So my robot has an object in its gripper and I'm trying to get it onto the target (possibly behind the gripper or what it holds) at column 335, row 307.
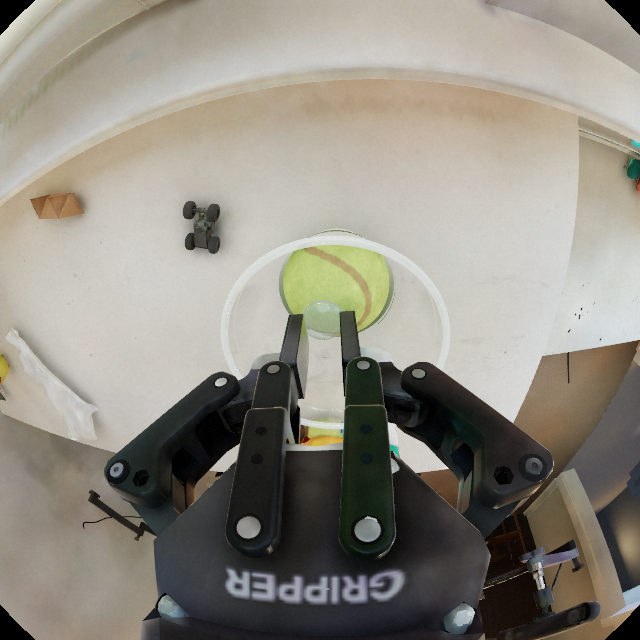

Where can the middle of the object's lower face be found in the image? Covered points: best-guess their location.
(323, 317)
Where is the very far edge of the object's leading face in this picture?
(322, 335)
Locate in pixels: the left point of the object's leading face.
(302, 316)
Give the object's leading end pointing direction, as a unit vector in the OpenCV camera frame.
[0.03, -0.47, 0.88]
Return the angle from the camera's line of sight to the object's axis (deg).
27°
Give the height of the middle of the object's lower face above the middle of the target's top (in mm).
10.7 mm
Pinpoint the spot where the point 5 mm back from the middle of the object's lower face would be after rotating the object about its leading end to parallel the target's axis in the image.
(322, 322)
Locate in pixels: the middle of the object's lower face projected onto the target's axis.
(335, 317)
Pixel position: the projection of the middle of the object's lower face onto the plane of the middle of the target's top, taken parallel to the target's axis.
(324, 307)
